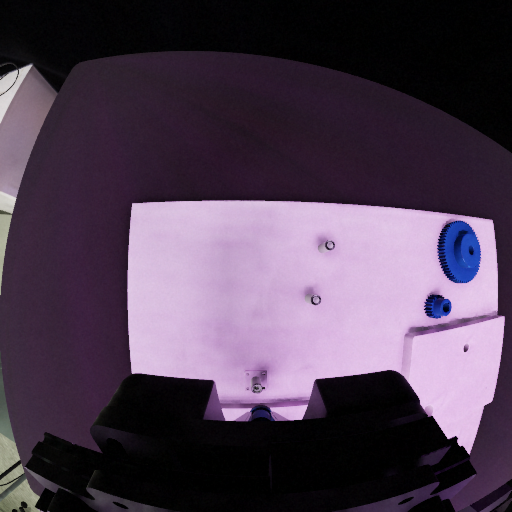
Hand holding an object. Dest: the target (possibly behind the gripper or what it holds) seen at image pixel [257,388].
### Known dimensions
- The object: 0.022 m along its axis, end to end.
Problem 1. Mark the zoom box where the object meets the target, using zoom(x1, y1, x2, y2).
zoom(210, 350, 310, 450)
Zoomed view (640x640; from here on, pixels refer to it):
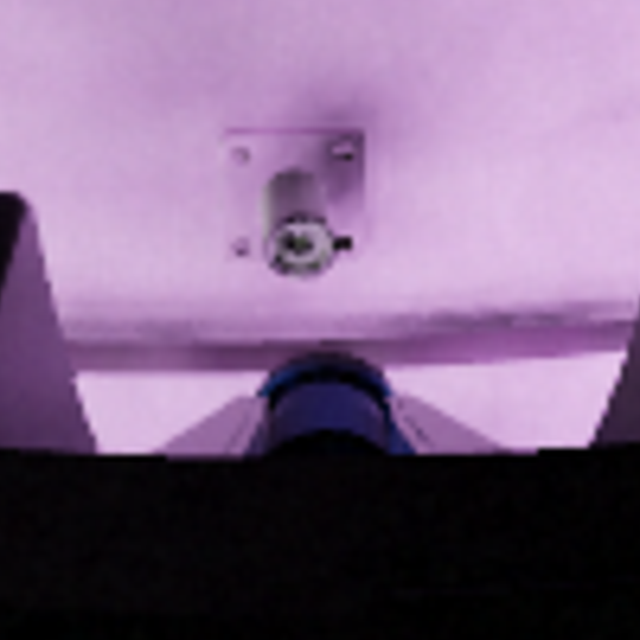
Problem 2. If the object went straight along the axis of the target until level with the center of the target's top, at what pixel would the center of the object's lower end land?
(308, 299)
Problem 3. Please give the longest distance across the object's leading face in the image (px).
145 px
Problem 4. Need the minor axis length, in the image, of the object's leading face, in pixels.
116 px
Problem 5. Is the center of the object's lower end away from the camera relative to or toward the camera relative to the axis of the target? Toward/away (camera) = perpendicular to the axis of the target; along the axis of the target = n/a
Away
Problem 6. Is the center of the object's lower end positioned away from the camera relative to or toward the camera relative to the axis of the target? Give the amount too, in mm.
Away, 6.6 mm
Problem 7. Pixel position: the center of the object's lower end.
(325, 408)
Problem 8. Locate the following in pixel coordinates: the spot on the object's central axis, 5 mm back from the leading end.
(326, 434)
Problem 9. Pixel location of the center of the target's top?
(301, 248)
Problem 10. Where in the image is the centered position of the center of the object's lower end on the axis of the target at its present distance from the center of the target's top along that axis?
(317, 352)
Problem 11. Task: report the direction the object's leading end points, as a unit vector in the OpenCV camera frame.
[0.01, 0.06, 1.00]
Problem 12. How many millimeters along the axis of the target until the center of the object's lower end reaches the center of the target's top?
26.4 mm
